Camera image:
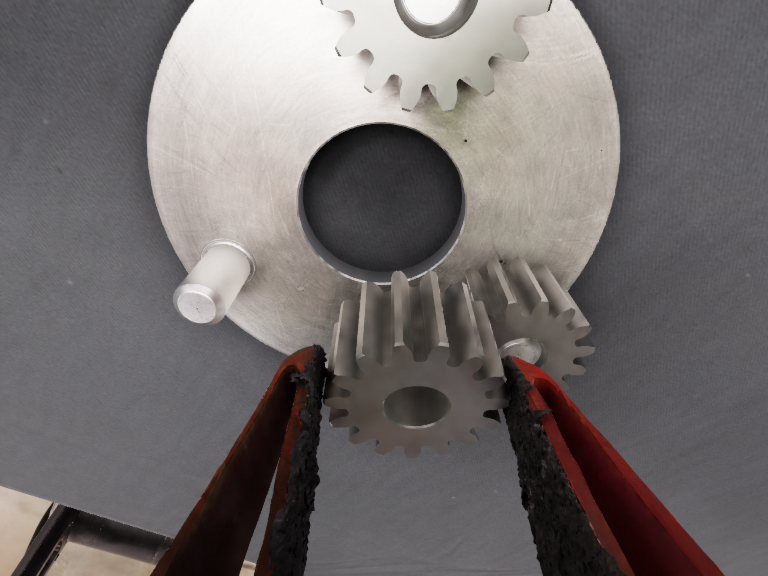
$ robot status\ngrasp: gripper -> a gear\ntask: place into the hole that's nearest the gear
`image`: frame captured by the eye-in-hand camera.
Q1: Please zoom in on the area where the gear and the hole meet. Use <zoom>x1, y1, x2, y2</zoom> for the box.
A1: <zoom>200, 40, 620, 460</zoom>
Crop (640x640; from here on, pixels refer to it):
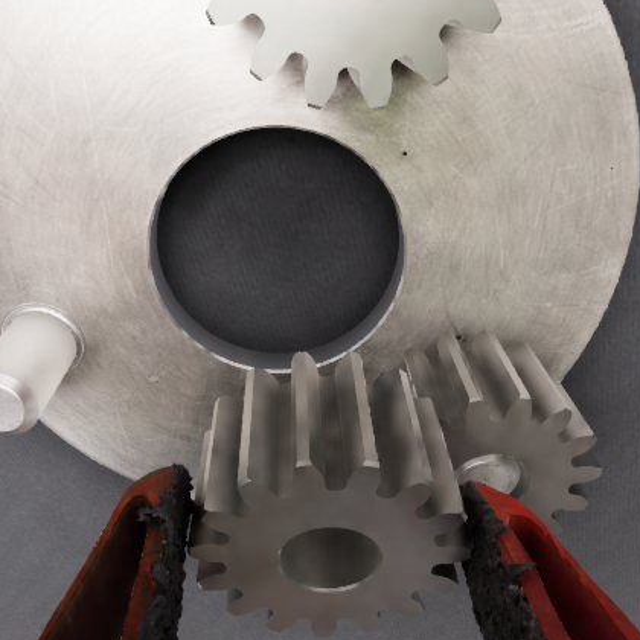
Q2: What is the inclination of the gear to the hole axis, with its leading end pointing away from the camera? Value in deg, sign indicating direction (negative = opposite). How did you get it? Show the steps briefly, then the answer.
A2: If it were straight, the gear would be seen about 39° from end-on
It's seen about 44° from end-on
Its rear end leans 44 - 39 = 5° further from the camera, so its leading end points nearer to the camera
Answer: -5
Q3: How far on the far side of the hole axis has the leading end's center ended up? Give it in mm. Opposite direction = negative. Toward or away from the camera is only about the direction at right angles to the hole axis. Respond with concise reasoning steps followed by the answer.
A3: Leading end at (321, 444), hole at (276, 262)
Gap along the axis ≈ 27.5 mm
Pushed straight in, it lands at (317, 365)
Its miss has a component of 103.3 px further from the camera
Scale that way ≈ 4.28 px/mm
Offset = 103.3 / 4.28 = 24.1 mm
Answer: +24.1
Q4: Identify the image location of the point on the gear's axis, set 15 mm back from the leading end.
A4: (326, 508)
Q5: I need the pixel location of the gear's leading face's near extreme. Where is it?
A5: (323, 348)
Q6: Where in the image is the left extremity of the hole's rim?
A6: (149, 264)
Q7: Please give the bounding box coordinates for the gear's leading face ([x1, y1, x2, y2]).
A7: [205, 350, 440, 519]
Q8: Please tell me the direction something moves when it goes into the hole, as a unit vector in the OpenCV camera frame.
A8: [0.02, -0.54, 0.84]
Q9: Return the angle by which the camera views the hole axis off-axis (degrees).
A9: 22
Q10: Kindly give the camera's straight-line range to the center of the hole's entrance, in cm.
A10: 12.5 cm
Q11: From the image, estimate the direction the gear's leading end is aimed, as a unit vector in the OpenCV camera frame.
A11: [0.01, -0.61, 0.79]
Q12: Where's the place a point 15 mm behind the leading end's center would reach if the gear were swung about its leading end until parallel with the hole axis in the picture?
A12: (325, 503)
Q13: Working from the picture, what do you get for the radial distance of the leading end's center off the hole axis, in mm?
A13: 25.5
